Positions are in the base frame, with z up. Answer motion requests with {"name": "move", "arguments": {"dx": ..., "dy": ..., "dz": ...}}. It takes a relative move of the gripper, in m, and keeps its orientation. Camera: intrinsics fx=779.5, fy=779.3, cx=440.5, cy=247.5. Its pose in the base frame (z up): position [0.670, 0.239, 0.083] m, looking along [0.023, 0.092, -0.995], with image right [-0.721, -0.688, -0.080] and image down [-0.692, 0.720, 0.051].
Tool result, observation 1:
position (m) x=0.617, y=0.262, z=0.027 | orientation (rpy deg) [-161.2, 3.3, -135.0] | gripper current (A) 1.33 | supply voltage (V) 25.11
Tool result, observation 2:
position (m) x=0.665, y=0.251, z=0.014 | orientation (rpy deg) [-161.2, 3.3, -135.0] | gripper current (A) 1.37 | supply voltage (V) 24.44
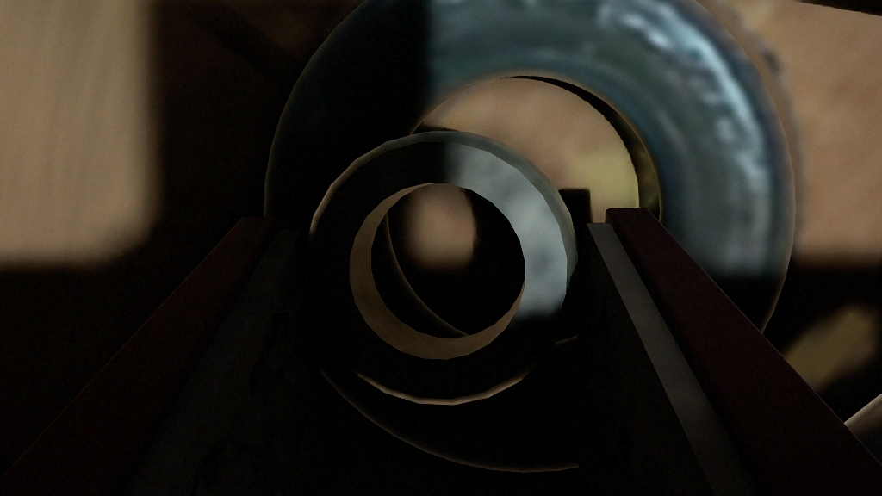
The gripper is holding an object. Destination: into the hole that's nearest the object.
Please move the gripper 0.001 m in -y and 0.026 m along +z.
{"name": "move", "arguments": {"dx": 0.000, "dy": -0.001, "dz": 0.026}}
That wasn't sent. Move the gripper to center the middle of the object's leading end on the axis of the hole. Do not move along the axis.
{"name": "move", "arguments": {"dx": -0.002, "dy": -0.008, "dz": 0.000}}
